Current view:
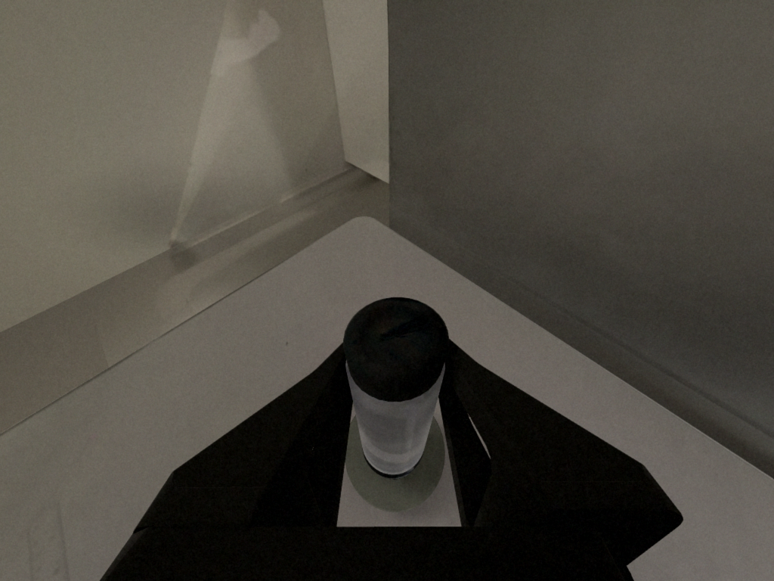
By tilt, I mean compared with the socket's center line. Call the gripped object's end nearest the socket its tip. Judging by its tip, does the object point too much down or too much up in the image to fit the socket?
down

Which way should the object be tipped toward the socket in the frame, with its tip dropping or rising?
rising

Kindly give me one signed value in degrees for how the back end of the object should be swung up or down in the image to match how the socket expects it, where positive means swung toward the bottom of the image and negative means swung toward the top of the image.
+8.0°
